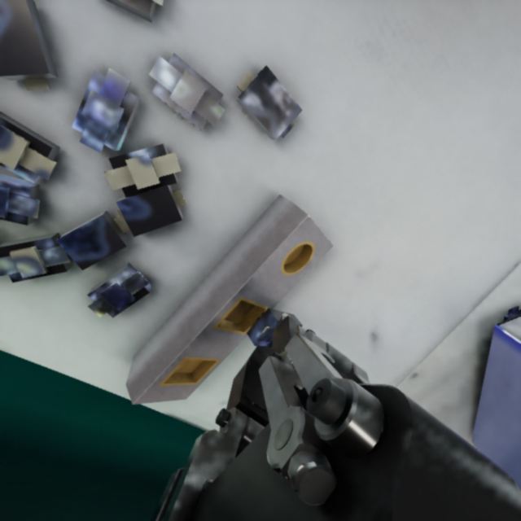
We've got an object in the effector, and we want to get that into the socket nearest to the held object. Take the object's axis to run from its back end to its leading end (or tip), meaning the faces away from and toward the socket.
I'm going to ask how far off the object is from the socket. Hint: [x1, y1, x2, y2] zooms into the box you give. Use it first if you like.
[190, 240, 340, 390]
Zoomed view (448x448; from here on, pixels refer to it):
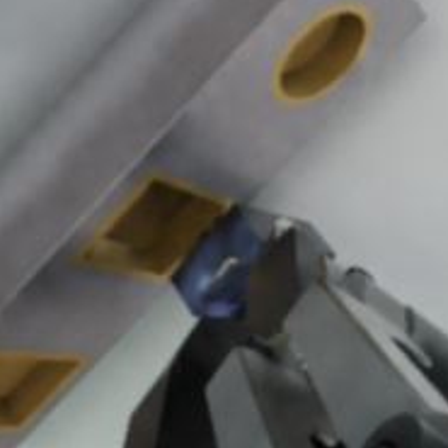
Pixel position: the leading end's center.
[243, 249]
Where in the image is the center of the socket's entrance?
[159, 230]
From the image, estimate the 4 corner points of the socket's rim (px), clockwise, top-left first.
[155, 179], [227, 206], [162, 275], [82, 257]
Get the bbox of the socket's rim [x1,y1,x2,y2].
[82, 179, 227, 275]
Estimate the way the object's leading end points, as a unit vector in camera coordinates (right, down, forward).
[-0.50, -0.60, 0.63]
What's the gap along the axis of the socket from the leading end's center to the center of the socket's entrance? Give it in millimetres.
11.6 mm
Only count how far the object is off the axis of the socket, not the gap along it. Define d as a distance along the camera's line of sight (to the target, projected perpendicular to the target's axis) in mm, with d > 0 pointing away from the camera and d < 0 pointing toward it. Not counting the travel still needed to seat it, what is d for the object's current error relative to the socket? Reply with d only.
4.8
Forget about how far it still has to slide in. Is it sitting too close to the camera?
No
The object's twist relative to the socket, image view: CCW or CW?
CCW
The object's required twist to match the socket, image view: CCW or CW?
CW
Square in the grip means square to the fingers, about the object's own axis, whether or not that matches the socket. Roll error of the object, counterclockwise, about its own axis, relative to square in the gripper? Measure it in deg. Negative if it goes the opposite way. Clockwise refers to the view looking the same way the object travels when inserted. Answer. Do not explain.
0
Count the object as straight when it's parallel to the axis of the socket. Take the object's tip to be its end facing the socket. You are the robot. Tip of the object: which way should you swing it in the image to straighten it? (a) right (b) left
b
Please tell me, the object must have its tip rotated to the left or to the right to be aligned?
To the left.
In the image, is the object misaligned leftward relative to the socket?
No
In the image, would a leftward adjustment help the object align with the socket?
Yes
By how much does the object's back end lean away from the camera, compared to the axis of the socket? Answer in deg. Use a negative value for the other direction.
-3
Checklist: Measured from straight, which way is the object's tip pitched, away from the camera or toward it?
The tip is pitched 3° away from the camera.
